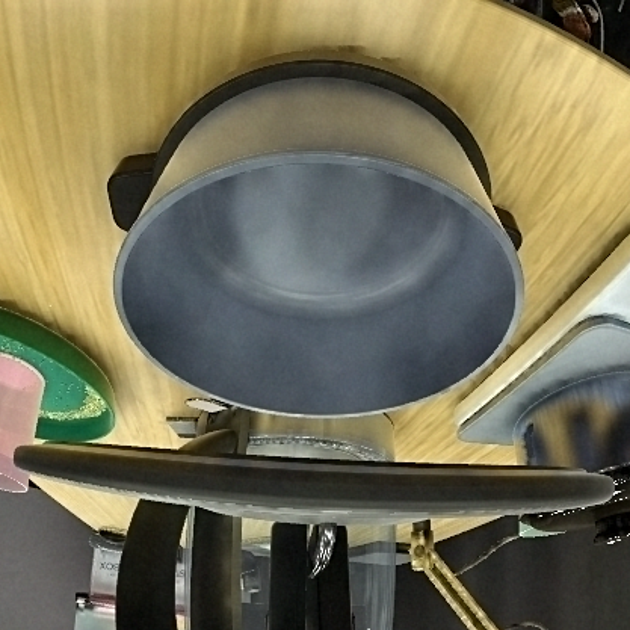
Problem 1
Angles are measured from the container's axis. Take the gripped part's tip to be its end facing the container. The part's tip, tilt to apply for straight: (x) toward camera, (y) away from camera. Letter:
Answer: y
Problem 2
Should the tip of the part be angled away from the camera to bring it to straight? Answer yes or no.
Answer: yes
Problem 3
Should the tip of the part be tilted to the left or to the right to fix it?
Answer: The tip should be tilted to the left.
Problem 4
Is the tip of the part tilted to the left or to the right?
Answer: The tip is tilted to the right.
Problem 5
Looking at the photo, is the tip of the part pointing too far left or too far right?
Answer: It's pointing too far right.
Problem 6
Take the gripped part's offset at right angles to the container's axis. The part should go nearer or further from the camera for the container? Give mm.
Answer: Further, 15 mm.
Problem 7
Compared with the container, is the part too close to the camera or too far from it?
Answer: Too close
